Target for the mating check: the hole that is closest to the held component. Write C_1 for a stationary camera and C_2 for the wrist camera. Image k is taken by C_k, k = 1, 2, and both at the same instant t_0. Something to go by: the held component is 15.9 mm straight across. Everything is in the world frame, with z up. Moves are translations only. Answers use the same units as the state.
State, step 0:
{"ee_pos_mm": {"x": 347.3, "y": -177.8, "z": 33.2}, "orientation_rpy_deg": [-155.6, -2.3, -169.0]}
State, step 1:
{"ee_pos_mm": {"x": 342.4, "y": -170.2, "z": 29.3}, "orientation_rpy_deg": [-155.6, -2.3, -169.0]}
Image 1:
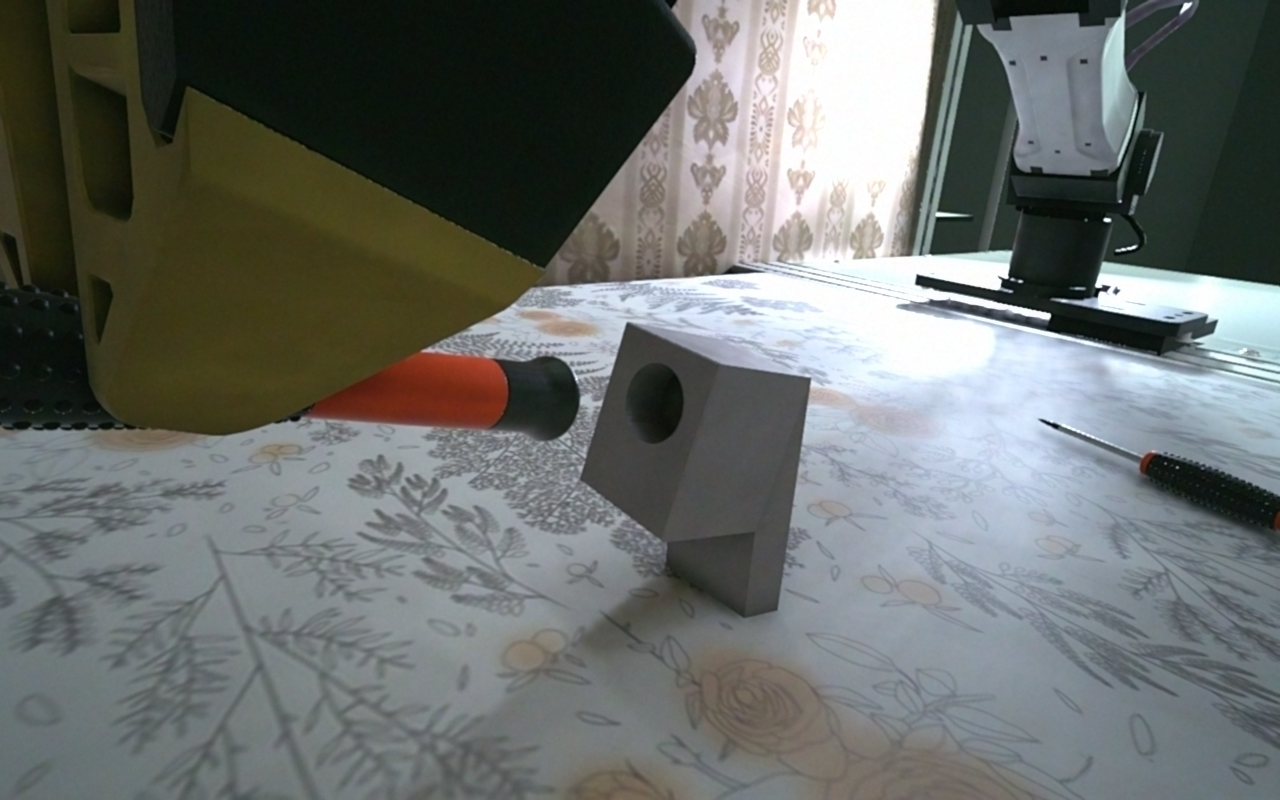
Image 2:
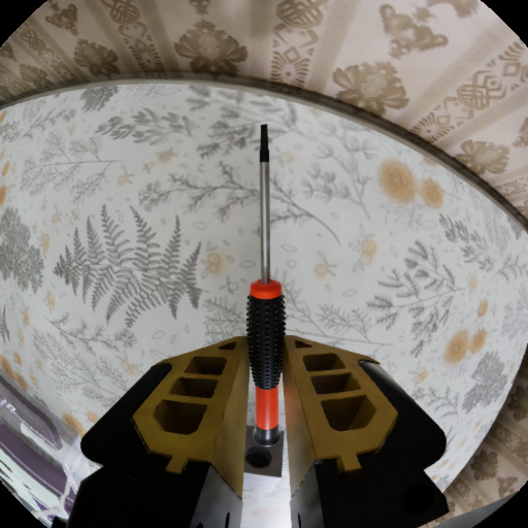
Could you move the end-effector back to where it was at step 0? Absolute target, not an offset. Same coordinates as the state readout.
{"x": 347.3, "y": -177.8, "z": 33.2}
